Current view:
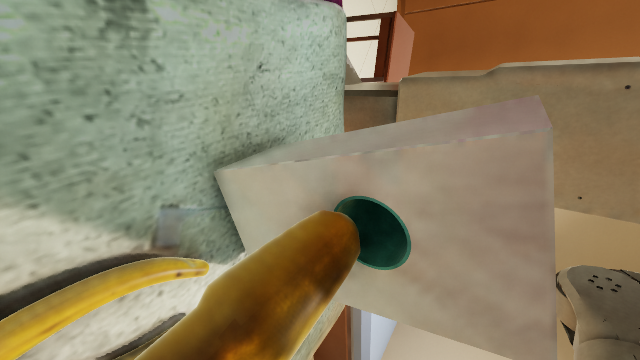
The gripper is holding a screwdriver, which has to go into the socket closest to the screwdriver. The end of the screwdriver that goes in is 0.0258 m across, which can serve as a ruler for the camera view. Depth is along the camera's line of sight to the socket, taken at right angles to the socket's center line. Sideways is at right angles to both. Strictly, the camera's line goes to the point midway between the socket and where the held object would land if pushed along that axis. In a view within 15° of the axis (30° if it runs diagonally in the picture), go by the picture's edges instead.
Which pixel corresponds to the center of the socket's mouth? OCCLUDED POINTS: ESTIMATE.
(368, 234)

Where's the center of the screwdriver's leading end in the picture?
(345, 225)

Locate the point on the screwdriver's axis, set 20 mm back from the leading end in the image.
(302, 267)

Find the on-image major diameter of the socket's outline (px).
82 px

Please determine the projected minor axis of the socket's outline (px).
57 px

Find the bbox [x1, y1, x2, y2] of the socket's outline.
[335, 198, 407, 267]

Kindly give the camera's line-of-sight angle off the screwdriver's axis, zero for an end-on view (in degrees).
59 deg

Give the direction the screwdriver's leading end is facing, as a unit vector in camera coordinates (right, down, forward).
[0.67, -0.50, 0.55]

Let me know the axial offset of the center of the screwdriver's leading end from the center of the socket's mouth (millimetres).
5 mm

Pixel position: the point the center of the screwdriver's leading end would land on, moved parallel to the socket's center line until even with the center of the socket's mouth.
(352, 218)

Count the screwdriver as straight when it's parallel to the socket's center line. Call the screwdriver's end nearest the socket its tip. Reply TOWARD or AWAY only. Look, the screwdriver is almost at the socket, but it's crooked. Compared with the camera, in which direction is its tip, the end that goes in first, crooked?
TOWARD

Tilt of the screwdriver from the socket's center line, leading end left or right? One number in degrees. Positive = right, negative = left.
2

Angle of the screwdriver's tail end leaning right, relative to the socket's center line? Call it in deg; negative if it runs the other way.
-2

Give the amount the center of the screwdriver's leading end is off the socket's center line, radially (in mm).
7 mm
